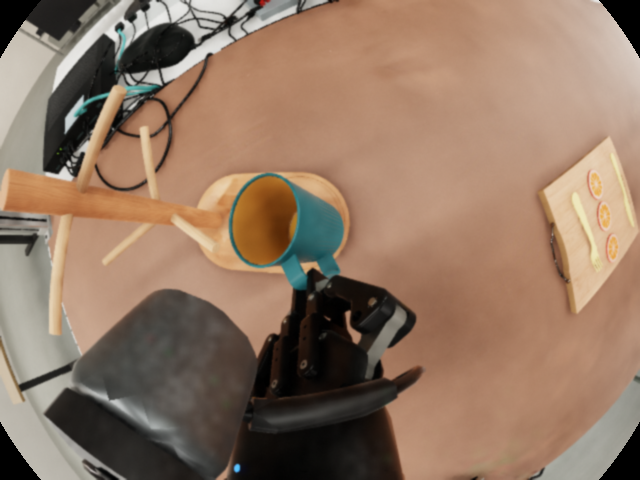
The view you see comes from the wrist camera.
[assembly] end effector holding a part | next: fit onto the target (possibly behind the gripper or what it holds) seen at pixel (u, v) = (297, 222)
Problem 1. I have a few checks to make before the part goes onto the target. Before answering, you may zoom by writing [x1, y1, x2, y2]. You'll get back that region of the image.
[190, 110, 430, 350]
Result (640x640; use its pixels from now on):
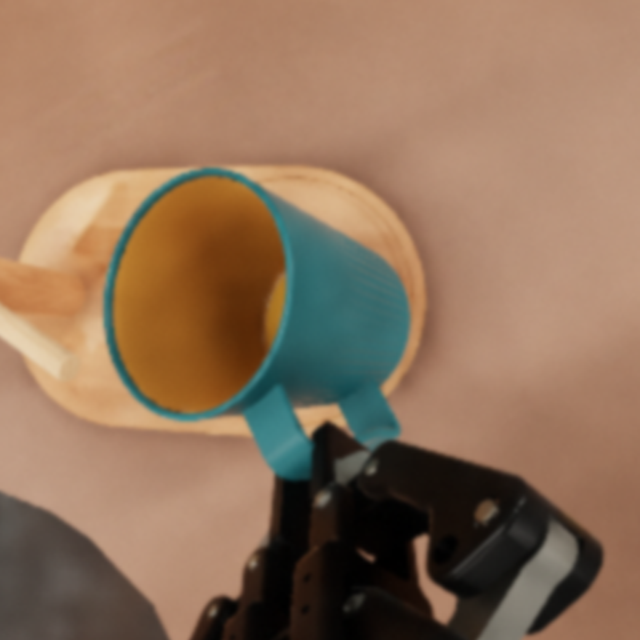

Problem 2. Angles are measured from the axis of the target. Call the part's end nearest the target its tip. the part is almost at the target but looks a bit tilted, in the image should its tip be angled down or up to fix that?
its tip should be angled up.

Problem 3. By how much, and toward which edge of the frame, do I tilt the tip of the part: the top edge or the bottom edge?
4° toward the top edge

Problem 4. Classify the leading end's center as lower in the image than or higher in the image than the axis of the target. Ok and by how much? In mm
lower, 12.5 mm

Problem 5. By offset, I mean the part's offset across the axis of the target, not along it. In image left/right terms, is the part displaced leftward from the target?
No

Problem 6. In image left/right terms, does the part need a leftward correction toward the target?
Yes

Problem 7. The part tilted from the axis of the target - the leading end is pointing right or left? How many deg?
right, 24 degrees

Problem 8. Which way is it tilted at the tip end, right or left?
right

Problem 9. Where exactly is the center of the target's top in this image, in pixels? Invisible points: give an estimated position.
(286, 300)

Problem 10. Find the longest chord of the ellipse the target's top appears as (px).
251 px

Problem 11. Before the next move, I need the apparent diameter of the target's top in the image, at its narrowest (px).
243 px

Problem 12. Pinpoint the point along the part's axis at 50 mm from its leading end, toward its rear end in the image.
(272, 309)

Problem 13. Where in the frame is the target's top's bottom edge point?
(286, 427)

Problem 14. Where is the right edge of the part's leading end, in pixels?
(411, 319)

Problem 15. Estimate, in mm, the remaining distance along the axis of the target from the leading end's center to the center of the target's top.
Unclear when looking along the axis: probably 20 to 53 mm. A look from the side would settle it.

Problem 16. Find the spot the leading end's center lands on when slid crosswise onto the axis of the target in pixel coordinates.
(275, 295)

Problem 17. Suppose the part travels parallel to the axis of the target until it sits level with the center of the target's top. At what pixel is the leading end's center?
(345, 325)

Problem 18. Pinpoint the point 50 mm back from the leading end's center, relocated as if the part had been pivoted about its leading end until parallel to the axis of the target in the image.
(324, 318)
